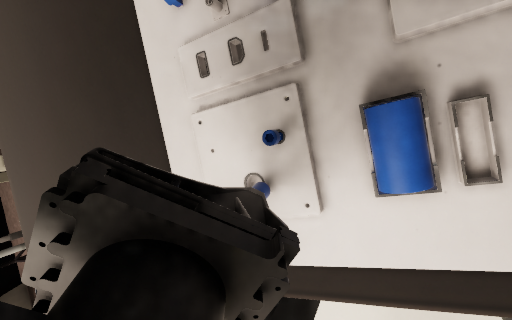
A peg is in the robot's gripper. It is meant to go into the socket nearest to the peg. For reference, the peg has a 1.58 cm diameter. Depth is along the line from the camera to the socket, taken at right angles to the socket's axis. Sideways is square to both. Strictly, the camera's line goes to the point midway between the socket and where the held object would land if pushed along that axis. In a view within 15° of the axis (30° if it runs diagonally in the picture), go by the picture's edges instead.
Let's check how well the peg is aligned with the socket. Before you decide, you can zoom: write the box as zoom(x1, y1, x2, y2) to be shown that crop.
zoom(220, 170, 320, 270)
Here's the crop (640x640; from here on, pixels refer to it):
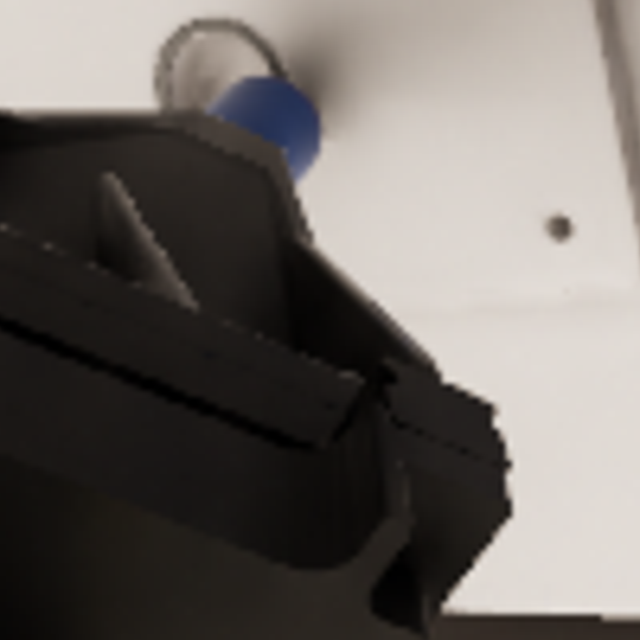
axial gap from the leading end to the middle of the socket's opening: 5.8 mm
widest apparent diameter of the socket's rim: 121 px
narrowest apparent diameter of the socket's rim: 104 px
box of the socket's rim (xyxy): [166, 31, 275, 148]
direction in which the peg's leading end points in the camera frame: [0.32, -0.21, 0.92]
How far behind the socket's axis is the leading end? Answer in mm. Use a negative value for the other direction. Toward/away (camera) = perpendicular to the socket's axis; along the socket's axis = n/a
-7.0
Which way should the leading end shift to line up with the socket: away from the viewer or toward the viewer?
away
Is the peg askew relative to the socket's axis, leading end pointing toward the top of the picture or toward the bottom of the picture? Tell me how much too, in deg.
Can't tell exactly from this view: probably between 27.0° up and 1.0° down. A closer look or another angle would help.
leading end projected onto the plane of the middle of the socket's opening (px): x=285, y=119
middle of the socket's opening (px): x=220, y=90
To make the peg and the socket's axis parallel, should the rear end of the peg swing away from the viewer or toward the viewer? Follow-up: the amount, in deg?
Unclear from this view: somewhere between 17.0° toward and 10.0° away. A closer look or another angle would help.
